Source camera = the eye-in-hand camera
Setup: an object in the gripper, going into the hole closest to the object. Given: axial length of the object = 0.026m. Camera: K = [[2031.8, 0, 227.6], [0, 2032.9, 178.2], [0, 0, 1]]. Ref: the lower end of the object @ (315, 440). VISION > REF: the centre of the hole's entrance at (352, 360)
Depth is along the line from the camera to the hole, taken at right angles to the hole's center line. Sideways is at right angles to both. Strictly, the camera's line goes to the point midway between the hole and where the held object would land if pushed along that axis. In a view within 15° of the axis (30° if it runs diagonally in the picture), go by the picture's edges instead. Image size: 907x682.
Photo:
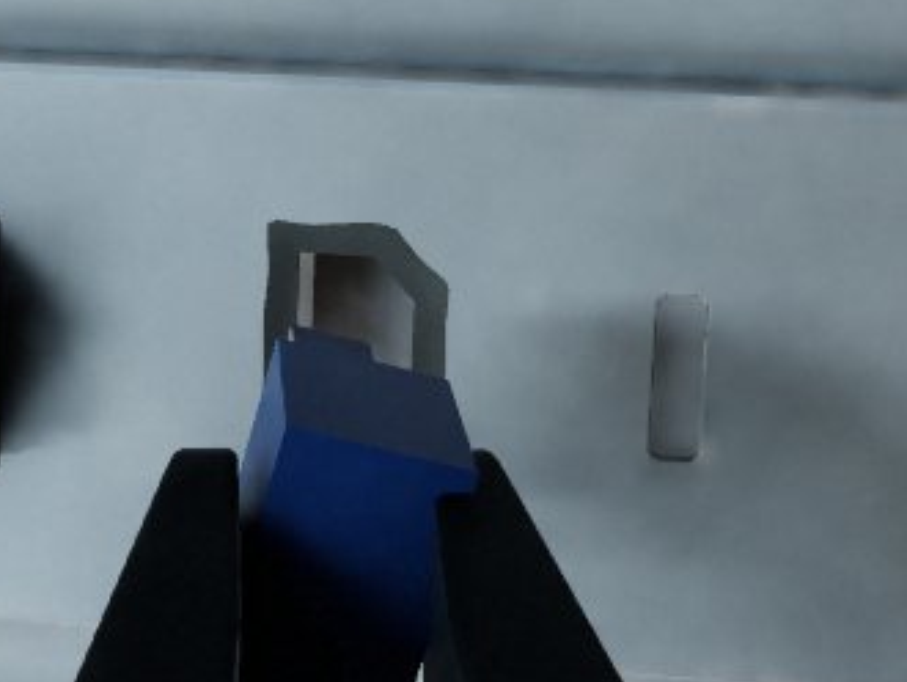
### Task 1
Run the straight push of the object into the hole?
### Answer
Not yet. Tilt the object's rear end 10.9° left, pivoting on its leading end. Then guide it straight in.
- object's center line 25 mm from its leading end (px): (330, 594)
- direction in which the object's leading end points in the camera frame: [0.00, -0.26, 0.97]
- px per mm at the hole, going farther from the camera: 11.4
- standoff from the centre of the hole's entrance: 24.1 mm
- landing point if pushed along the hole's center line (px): (350, 360)
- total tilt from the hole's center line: 11.0°
